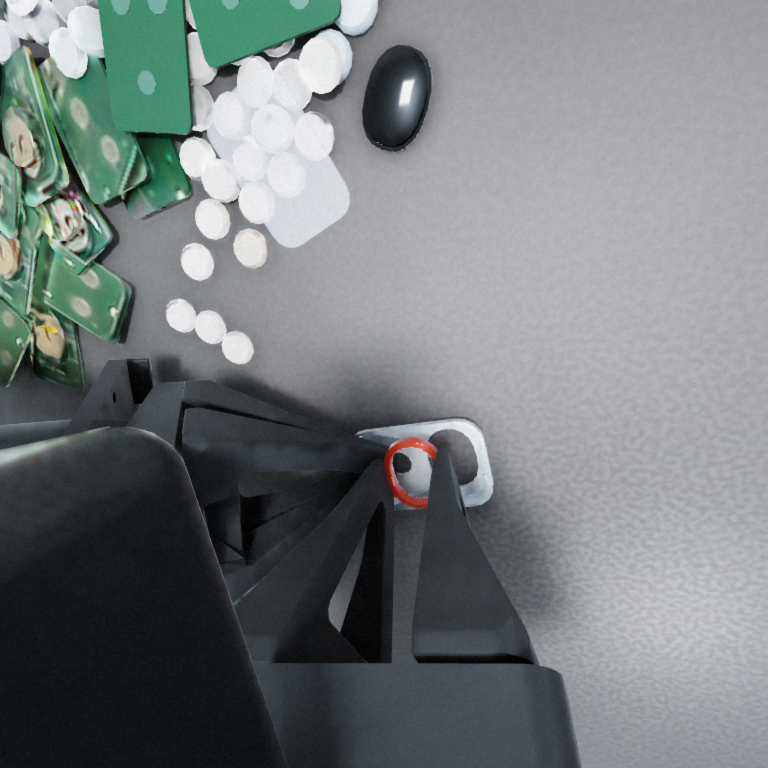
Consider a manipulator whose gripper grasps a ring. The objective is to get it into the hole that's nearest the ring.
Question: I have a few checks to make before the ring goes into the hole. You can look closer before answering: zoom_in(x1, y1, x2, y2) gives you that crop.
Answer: zoom_in(300, 330, 530, 560)
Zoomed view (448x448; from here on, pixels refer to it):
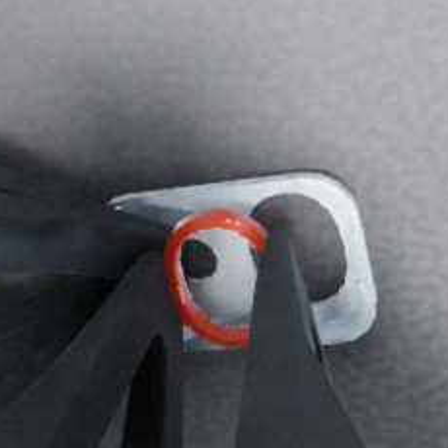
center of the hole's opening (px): (230, 270)
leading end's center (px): (227, 273)
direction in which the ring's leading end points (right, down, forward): [0.21, -0.36, 0.91]

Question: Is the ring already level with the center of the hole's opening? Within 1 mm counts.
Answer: no
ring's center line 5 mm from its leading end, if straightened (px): (222, 288)
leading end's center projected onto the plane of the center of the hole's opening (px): (231, 260)

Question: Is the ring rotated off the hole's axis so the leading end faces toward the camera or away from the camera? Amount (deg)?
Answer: away, 1 degree

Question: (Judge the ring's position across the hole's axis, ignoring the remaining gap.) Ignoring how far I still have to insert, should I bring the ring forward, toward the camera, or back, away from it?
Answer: I should bring it back.

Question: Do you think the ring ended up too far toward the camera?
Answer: Yes

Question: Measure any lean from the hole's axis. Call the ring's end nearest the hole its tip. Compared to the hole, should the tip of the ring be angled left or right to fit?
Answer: Right.

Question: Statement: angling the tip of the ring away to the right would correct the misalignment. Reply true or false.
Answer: true
